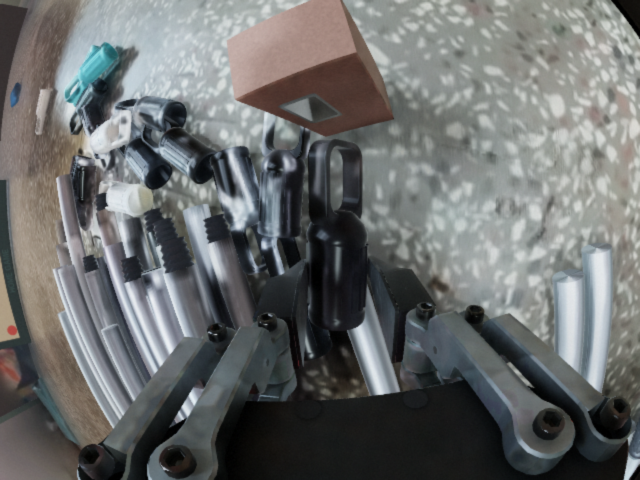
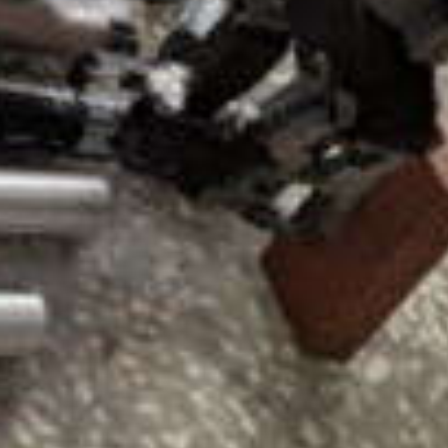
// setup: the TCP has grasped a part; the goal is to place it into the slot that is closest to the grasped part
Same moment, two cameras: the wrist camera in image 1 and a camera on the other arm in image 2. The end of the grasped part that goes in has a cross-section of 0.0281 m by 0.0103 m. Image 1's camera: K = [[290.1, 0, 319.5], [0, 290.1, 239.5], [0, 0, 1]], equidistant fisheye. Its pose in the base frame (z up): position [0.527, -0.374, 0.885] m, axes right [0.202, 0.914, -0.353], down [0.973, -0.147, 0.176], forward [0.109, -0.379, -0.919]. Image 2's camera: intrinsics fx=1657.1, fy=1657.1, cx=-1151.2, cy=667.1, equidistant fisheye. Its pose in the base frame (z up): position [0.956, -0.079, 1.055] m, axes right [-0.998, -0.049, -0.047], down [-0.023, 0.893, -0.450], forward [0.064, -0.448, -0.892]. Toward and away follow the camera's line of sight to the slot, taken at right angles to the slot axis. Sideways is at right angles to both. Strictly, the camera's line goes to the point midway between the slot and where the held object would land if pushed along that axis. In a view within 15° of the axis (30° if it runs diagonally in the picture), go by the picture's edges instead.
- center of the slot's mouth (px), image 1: [313, 110]
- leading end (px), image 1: [336, 141]
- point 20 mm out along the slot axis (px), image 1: [322, 153]
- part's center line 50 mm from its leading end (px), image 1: [334, 253]
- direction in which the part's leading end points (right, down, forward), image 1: [0.02, -0.98, -0.22]
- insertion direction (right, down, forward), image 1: [-0.20, -0.97, -0.11]
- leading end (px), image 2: [322, 207]
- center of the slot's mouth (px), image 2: [348, 193]
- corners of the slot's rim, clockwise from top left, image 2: [363, 148], [381, 178], [333, 237], [317, 207]
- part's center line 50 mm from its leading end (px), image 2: [212, 160]
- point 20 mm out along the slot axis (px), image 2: [312, 184]
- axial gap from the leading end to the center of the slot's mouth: 15 mm
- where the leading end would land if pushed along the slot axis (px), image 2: [350, 214]
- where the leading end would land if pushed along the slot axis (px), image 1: [329, 108]
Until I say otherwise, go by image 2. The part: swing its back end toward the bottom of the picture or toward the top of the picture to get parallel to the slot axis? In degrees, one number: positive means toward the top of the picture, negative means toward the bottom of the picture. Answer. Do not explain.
-8.2
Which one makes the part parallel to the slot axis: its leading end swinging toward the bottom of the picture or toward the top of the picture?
up
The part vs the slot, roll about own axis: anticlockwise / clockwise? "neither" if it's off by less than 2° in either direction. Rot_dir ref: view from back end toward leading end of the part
anticlockwise
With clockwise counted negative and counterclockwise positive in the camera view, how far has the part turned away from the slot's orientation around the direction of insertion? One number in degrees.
+17.9°
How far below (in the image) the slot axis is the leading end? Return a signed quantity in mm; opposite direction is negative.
7
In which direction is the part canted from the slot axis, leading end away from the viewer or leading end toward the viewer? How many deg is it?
toward, 11.4°
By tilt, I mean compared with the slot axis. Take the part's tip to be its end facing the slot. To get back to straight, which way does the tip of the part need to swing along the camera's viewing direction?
Away from the camera
